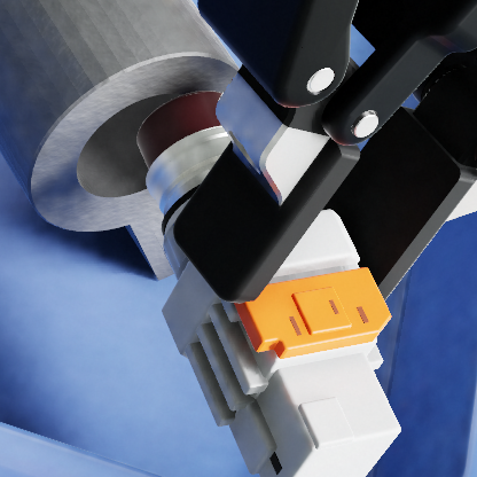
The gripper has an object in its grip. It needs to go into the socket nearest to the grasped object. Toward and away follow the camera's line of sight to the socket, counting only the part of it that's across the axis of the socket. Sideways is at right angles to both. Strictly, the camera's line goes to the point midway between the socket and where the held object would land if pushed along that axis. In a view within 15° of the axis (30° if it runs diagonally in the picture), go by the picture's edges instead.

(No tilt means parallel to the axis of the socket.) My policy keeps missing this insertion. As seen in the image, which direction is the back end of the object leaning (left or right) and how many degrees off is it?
Left, 8 degrees

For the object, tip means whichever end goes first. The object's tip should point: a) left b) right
a

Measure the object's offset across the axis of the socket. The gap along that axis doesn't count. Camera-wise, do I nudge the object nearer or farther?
farther

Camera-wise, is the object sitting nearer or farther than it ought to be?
nearer

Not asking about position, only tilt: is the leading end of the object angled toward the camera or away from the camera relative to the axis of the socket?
toward
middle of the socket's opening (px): (141, 146)
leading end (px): (183, 119)
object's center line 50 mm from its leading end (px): (279, 328)
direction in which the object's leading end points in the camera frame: [-0.35, -0.80, 0.49]
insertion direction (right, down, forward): [-0.44, -0.70, 0.56]
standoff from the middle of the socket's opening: 0.002 m
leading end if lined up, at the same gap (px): (145, 152)
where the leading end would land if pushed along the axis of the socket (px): (179, 113)
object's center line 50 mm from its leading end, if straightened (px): (304, 302)
